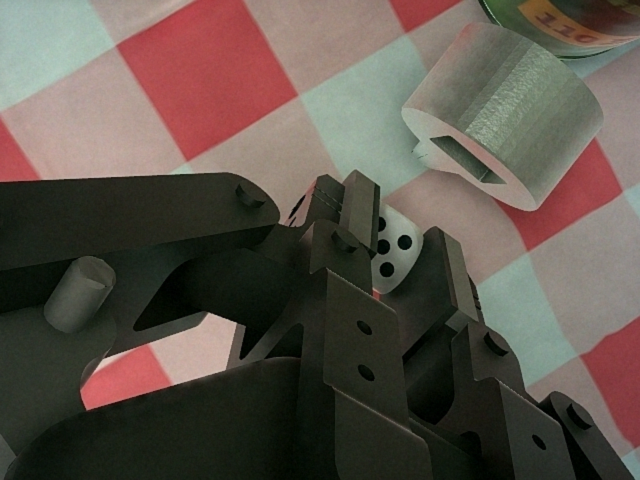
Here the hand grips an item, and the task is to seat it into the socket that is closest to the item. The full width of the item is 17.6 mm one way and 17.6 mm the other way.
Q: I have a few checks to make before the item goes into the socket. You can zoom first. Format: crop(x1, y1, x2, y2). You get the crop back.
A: crop(290, 0, 580, 290)
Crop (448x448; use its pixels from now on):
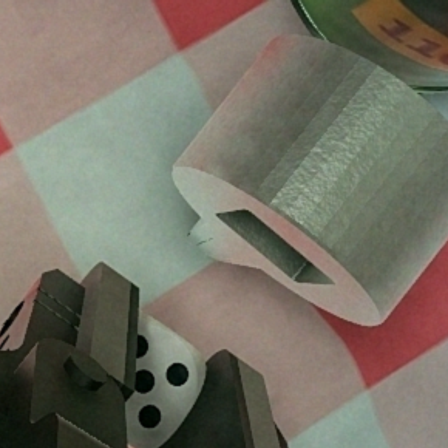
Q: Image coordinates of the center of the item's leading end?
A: (159, 330)
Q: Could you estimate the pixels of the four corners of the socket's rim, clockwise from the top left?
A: (213, 213), (247, 208), (338, 285), (295, 282)
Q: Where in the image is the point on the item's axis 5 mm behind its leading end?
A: (141, 357)
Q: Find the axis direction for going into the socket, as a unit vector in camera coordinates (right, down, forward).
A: [0.62, -0.79, -0.01]
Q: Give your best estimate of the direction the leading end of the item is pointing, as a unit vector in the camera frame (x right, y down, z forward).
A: [0.55, -0.83, 0.06]
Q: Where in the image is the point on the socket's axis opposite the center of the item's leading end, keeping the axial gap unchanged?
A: (185, 359)
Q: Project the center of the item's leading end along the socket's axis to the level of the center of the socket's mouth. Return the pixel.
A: (253, 210)
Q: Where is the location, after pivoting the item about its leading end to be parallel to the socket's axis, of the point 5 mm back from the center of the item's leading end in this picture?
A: (139, 356)
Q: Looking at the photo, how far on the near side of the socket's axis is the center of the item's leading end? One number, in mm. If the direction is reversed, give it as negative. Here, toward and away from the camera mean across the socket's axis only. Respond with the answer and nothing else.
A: +13.5
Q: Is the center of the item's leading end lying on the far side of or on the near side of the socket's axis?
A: near side
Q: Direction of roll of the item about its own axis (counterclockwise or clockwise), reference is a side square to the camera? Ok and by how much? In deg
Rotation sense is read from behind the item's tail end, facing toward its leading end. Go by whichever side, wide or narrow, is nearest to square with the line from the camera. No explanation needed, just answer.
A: 14 degrees clockwise
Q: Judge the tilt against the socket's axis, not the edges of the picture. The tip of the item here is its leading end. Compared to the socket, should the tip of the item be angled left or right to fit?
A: Right.
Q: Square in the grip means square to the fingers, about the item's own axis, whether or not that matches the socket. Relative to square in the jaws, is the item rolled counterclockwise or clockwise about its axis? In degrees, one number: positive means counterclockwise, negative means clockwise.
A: +1
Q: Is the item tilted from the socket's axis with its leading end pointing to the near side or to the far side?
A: far side
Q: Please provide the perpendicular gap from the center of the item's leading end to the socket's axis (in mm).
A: 14.8
